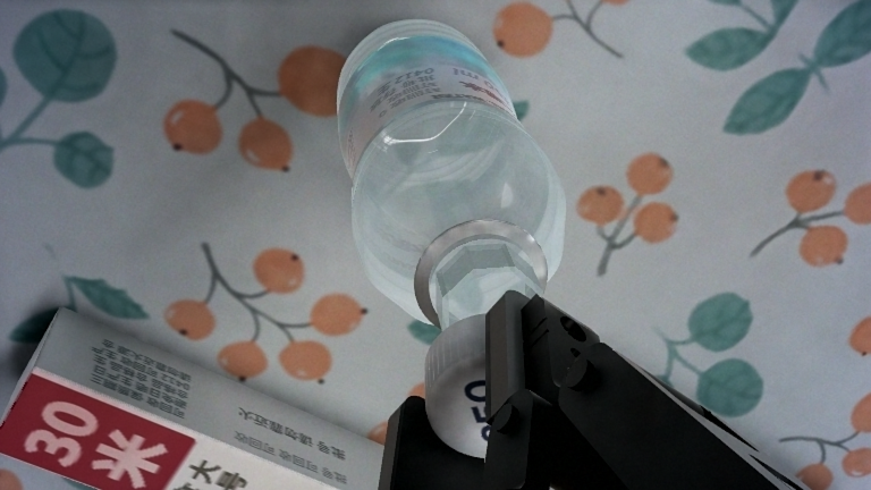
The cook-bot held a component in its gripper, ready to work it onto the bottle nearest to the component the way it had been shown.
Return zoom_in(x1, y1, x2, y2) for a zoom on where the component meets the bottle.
zoom_in(330, 200, 620, 490)
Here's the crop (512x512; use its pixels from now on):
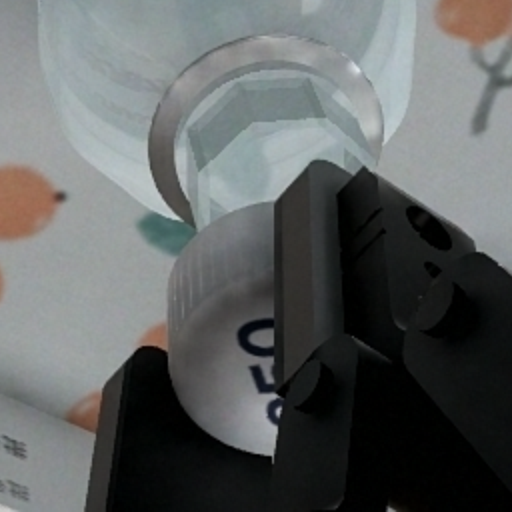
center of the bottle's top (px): (286, 198)
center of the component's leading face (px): (282, 295)
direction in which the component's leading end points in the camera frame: [-0.03, -0.49, 0.87]
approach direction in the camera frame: [-0.13, -0.46, 0.88]
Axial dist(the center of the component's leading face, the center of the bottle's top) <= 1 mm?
no
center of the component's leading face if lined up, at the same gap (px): (295, 222)
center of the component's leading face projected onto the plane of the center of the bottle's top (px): (274, 270)
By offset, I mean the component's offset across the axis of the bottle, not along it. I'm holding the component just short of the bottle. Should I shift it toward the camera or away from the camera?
I should shift it toward the camera.
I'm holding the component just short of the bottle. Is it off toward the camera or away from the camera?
It's off away from the camera.
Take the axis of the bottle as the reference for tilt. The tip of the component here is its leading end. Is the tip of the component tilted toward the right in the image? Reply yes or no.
yes
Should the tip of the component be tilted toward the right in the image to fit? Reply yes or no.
no
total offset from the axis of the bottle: 11 mm
